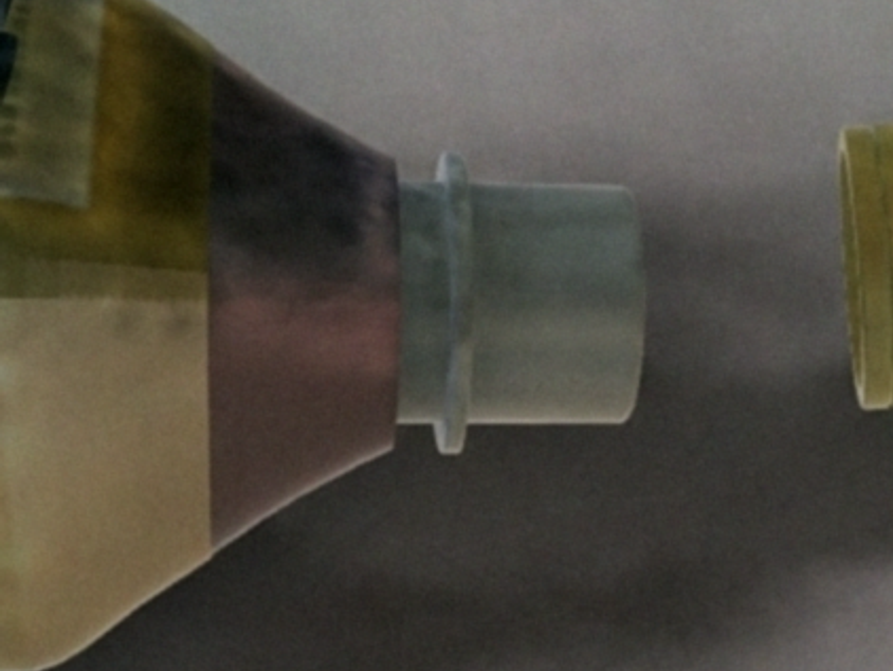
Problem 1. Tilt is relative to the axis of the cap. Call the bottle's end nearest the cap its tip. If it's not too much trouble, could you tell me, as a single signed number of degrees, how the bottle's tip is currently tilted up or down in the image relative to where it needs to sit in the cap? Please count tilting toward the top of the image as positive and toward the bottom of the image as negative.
-5°
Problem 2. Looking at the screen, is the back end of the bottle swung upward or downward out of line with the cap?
upward
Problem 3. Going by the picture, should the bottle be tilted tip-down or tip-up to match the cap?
tip-up
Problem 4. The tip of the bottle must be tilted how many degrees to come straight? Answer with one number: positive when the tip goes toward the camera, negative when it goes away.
+12°
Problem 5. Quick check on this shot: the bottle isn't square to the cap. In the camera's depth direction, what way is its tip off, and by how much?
Away from the camera, 12°
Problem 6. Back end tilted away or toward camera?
toward
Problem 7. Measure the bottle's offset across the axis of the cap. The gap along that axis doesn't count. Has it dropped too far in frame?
Yes
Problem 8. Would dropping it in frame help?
No
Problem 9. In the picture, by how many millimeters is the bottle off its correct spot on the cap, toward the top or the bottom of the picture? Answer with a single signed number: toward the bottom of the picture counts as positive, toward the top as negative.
+2 mm
